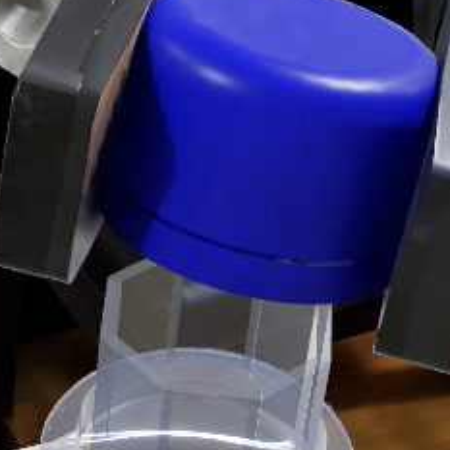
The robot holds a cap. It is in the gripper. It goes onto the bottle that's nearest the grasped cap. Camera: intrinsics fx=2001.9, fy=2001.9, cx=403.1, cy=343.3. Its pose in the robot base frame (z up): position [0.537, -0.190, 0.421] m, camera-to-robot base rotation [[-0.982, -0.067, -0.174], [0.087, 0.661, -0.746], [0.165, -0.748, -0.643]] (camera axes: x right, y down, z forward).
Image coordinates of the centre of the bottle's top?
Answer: [218, 317]
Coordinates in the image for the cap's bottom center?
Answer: [250, 230]
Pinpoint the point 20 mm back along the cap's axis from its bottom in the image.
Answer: [300, 32]
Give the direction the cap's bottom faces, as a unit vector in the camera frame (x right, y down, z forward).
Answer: [-0.26, 0.86, 0.43]
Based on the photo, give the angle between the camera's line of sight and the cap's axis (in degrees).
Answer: 66°
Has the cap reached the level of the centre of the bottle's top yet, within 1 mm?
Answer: No
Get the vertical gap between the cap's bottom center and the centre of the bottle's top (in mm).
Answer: 12 mm
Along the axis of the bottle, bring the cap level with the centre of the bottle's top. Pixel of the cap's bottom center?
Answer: [236, 323]
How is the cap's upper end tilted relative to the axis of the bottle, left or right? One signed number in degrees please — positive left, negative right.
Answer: -5
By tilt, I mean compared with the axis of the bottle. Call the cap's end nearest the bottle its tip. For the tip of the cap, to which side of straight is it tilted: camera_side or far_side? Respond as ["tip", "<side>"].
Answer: ["tip", "camera_side"]
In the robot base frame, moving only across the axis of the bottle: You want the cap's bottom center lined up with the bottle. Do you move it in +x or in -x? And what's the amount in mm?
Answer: +x, 2 mm
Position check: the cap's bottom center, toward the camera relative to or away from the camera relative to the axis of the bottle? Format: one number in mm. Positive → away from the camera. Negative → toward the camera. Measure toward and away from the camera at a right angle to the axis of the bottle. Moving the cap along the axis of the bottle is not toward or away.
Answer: -1
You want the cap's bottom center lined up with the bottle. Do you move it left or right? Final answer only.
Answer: Left
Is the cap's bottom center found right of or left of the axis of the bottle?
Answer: Right
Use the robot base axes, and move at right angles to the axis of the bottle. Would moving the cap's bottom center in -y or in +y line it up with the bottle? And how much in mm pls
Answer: -y, 1 mm
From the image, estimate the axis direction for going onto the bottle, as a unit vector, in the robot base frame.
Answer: [0.00, 0.00, -1.00]
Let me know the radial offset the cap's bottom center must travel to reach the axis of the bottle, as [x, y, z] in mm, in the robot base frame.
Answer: [1.8, -0.7, 0.0]
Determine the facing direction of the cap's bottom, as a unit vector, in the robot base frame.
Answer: [0.12, 0.23, -0.97]
